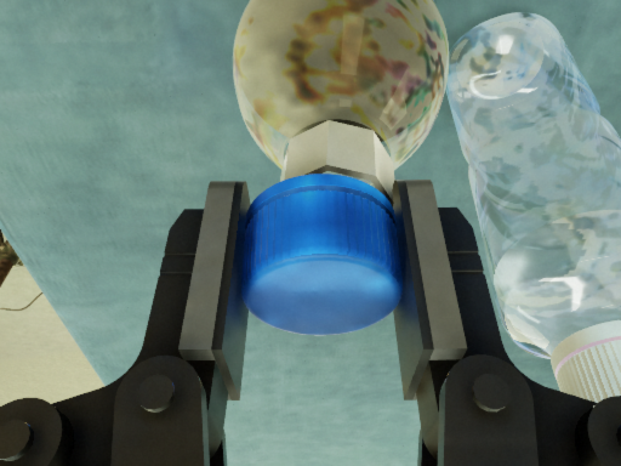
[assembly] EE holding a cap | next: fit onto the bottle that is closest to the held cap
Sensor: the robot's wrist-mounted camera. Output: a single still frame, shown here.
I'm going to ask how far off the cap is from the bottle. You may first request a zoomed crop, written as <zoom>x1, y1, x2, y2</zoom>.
<zoom>190, 40, 460, 310</zoom>
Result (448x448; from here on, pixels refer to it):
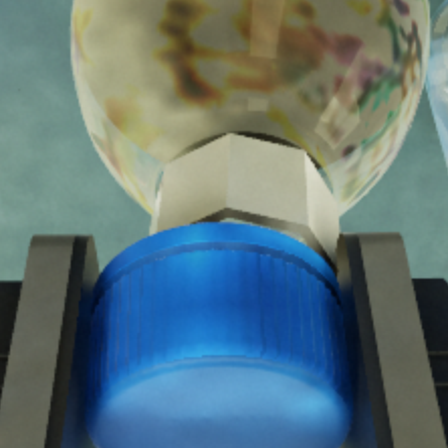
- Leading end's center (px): [216, 308]
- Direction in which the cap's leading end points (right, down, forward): [-0.01, -0.79, 0.62]
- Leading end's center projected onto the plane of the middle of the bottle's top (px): [216, 294]

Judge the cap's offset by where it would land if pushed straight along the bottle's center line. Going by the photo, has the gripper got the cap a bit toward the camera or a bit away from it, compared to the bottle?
A bit away from the camera, 1.4 mm.

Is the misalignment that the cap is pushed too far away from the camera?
Yes

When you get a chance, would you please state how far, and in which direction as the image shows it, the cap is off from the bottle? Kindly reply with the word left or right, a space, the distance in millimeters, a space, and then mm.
left 2.8 mm

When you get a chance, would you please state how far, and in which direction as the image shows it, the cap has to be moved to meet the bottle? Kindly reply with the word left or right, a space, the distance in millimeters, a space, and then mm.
right 2.8 mm

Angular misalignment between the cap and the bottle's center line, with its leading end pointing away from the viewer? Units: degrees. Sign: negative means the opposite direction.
-5
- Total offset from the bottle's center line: 3.2 mm
